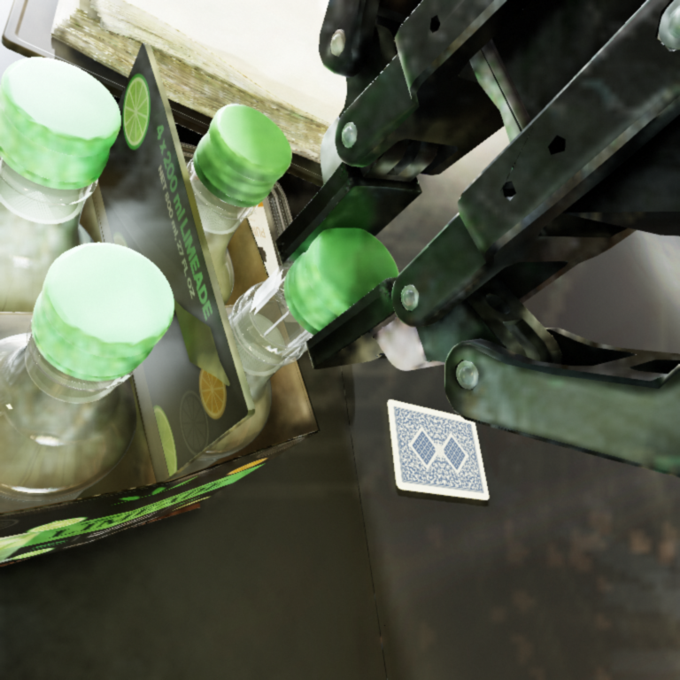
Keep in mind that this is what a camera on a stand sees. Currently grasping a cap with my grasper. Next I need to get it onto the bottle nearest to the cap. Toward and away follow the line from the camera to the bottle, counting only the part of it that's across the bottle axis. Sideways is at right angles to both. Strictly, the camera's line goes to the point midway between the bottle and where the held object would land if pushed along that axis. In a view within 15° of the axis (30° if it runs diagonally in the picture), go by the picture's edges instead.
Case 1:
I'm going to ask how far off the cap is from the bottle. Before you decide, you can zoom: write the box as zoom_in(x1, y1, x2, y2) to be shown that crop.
zoom_in(250, 220, 400, 370)
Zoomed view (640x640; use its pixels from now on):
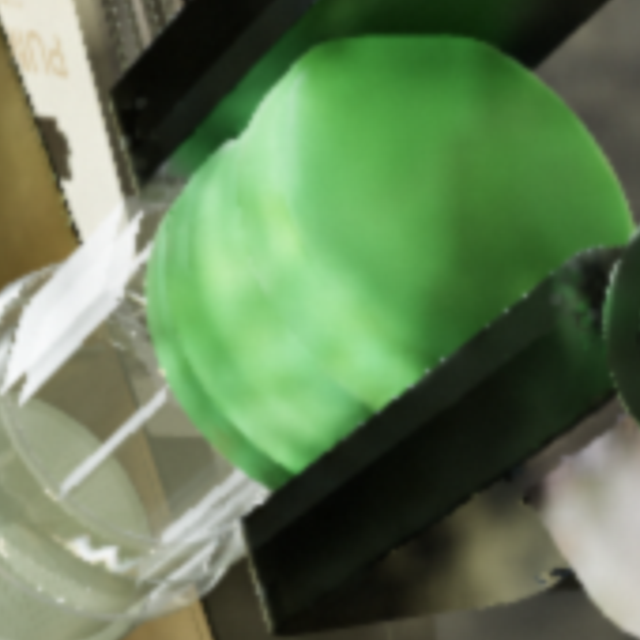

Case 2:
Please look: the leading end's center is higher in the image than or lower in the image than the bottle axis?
Lower

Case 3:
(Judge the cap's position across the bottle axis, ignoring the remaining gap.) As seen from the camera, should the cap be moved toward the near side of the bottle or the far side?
near

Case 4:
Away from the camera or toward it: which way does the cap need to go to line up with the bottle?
toward

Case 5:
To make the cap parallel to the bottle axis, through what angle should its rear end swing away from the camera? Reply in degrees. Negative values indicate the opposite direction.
6.3
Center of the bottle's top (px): (241, 310)
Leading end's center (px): (322, 336)
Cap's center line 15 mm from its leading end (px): (447, 222)
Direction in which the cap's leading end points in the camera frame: [-0.51, 0.38, 0.77]
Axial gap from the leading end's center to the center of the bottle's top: 3 mm
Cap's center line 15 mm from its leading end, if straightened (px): (463, 212)
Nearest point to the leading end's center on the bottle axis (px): (264, 288)
